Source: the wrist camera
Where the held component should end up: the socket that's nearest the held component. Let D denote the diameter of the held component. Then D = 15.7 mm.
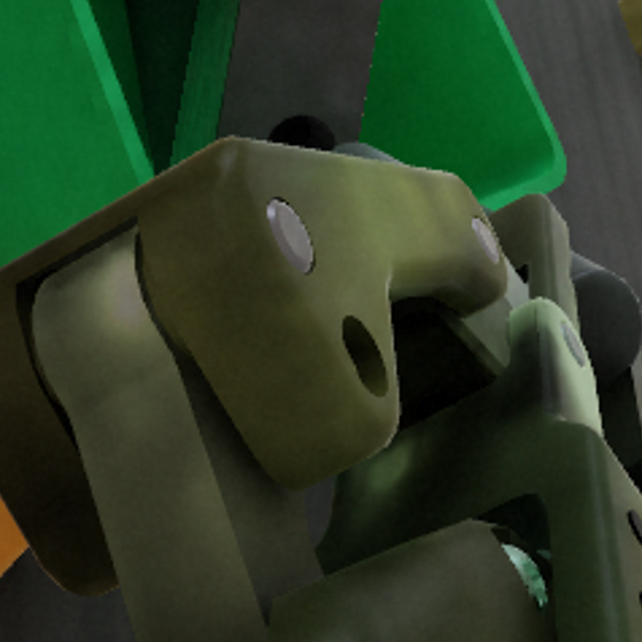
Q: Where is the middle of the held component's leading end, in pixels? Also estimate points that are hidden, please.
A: (349, 179)
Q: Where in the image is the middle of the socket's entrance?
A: (300, 153)
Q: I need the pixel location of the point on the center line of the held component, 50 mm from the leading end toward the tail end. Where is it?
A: (438, 235)
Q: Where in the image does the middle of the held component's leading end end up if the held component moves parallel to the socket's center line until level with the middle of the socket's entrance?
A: (316, 152)
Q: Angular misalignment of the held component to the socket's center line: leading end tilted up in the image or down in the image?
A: down
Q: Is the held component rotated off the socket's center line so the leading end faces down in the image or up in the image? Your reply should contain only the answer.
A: down
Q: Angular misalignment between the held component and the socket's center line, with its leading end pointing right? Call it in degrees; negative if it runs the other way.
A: -1.2
